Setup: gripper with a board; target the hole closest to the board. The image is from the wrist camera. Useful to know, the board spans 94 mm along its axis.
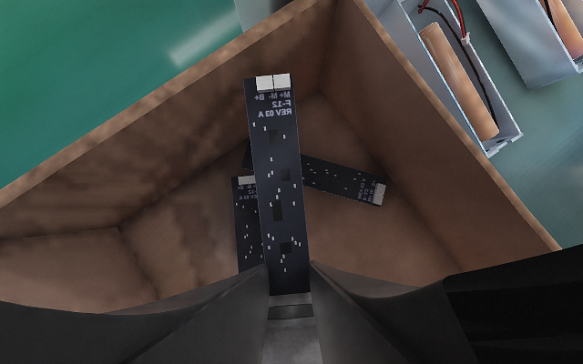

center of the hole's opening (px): (292, 311)
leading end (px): (290, 293)
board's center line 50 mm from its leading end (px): (279, 184)
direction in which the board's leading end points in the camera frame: [0.10, 0.99, 0.13]
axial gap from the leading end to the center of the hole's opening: 1.7 mm
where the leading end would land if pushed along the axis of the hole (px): (291, 296)
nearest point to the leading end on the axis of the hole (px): (292, 308)
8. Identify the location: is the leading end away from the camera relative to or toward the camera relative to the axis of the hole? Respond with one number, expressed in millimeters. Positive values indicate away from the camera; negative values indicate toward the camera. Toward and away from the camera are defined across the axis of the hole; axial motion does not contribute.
8.7
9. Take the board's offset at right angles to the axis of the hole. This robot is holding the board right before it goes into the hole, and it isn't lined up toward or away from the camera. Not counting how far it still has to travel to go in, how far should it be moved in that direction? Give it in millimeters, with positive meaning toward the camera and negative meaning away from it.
+8.7 mm
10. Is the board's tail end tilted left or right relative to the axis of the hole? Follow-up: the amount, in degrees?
left, 1°
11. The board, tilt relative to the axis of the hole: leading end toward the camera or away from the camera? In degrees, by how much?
toward, 5°
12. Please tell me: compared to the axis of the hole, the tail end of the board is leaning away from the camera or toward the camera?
away
